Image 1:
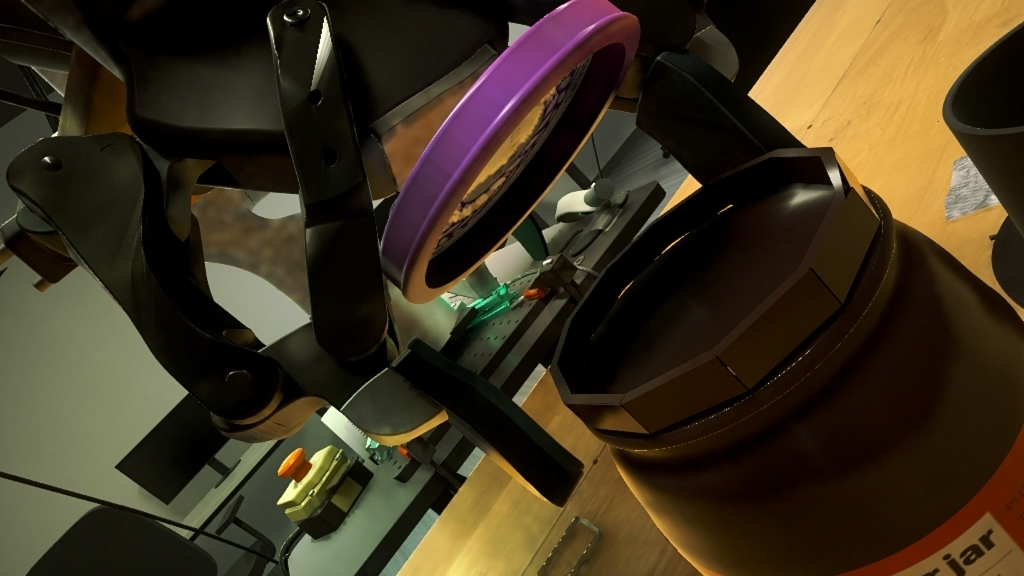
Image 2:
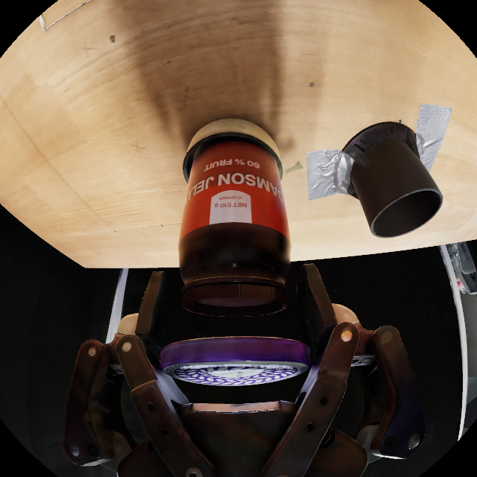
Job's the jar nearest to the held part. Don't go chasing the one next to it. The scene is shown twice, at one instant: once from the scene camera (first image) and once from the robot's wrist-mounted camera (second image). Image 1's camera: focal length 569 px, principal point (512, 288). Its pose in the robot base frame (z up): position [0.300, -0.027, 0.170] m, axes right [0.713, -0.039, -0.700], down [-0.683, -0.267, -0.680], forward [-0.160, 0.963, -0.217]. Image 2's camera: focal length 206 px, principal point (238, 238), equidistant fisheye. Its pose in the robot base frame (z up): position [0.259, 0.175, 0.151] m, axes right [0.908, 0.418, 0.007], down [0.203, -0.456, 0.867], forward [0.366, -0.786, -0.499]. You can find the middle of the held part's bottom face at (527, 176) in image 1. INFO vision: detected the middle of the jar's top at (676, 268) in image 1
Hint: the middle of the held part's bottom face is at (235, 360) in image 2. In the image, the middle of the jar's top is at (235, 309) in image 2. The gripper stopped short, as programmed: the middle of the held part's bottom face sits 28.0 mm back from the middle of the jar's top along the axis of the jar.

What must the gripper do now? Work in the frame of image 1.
Tilt the held part's tail end 7° right and 17° closer to the camera, pivoting on its leading end. Move the held part 8.1 mm right and 17.2 mm closer to the camera. Then slide it straight on.
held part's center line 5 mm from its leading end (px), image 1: (507, 160)
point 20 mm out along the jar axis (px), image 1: (599, 186)
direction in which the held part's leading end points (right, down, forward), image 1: [0.75, 0.65, -0.09]
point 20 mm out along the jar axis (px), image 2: (235, 344)
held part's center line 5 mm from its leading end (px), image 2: (235, 371)
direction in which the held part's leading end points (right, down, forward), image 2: [-0.03, -0.67, 0.74]
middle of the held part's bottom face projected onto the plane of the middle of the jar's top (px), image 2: (235, 303)
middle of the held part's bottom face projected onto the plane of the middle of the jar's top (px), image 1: (621, 274)
